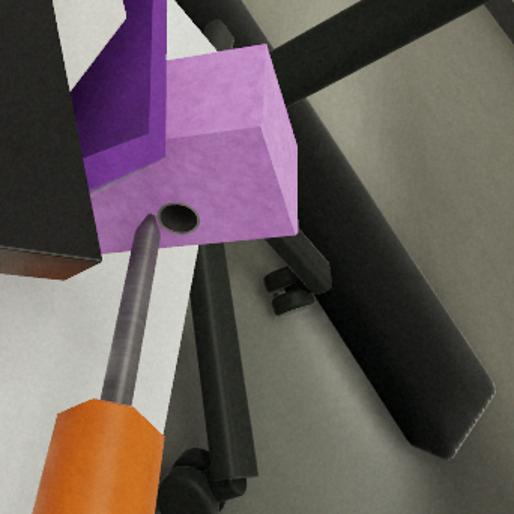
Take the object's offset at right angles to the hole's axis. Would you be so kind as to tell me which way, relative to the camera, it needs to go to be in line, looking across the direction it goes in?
Away from the camera
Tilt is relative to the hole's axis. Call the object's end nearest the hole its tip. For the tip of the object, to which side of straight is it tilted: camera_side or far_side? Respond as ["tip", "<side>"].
["tip", "far_side"]
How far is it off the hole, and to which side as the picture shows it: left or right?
5 mm to the left
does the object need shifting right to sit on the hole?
yes
